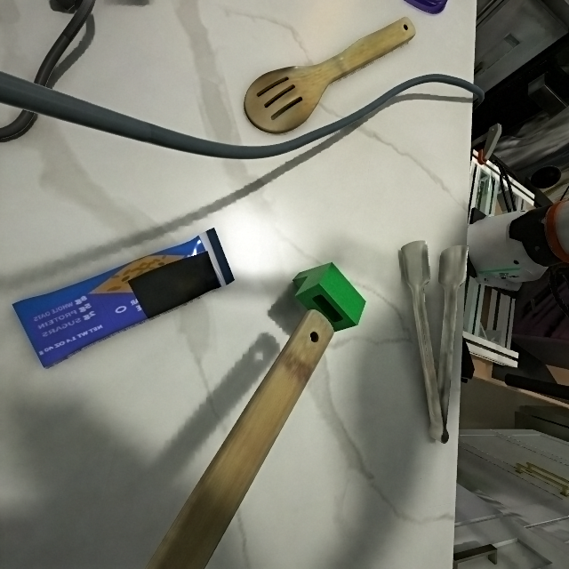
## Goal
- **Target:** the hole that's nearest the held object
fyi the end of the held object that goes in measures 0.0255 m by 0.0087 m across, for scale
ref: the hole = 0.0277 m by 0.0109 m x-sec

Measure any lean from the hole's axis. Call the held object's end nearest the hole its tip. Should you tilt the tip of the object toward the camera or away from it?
away
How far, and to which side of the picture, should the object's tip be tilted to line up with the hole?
3° to the left
